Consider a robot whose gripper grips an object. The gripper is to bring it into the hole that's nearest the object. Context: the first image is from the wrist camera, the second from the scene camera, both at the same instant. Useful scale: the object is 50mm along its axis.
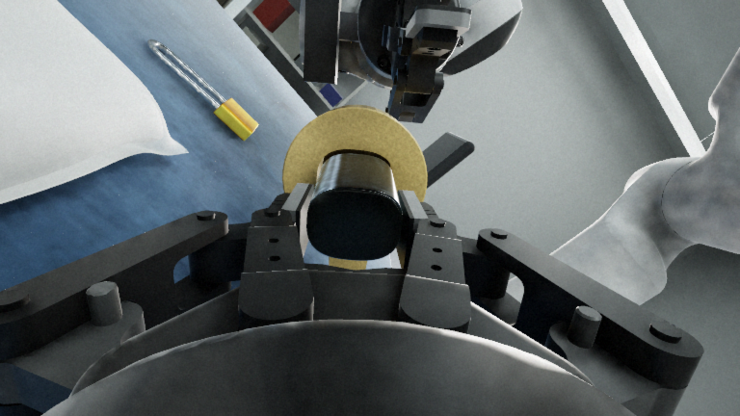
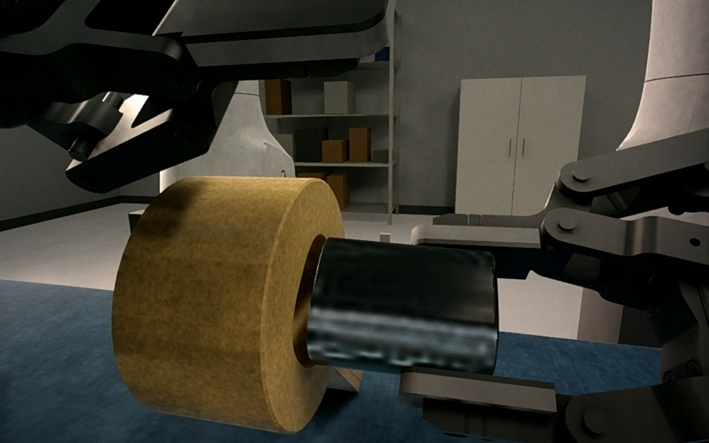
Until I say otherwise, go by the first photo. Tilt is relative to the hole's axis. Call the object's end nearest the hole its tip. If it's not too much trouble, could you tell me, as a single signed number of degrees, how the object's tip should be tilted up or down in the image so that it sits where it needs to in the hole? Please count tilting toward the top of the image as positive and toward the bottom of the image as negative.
-5.6°
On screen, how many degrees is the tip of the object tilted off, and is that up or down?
5.6°, up
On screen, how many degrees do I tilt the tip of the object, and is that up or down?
5.6°, down
